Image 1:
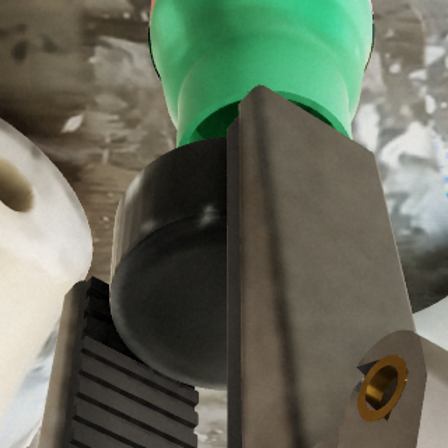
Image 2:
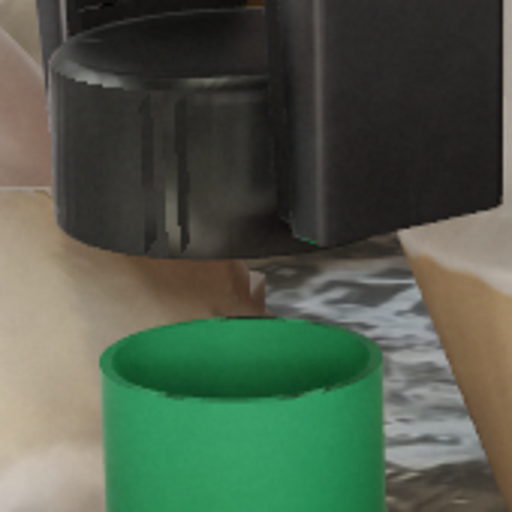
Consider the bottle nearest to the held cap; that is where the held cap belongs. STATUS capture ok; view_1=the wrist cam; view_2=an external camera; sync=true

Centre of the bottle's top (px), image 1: (264, 165)
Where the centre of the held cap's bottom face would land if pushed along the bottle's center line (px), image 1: (232, 176)

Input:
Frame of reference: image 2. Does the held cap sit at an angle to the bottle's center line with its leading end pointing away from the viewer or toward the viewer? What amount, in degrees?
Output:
0°

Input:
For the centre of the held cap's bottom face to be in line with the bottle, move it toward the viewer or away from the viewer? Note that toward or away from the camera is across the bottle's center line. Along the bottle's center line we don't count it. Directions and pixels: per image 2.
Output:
Toward
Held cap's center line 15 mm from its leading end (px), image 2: (226, 65)
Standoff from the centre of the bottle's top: 14 mm
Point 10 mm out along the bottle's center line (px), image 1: (265, 204)
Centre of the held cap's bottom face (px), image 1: (232, 231)
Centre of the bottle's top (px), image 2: (239, 357)
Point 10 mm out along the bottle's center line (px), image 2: (236, 261)
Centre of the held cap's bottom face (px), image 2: (232, 211)
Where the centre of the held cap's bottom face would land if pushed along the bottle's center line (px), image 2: (236, 341)
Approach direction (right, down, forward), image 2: [0.07, 0.97, 0.25]
